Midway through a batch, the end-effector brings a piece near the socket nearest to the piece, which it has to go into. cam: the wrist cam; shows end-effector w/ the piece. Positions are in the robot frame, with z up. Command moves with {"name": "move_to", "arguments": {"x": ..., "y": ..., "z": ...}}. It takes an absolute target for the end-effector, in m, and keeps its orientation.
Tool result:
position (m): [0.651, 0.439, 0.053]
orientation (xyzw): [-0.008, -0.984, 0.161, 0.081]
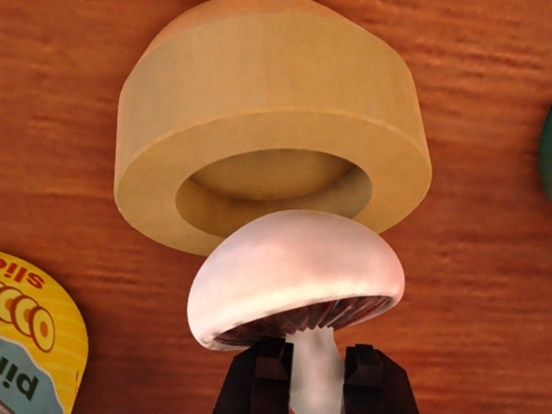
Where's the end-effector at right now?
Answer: [0.651, 0.439, 0.053]

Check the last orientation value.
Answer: [-0.008, -0.984, 0.161, 0.081]
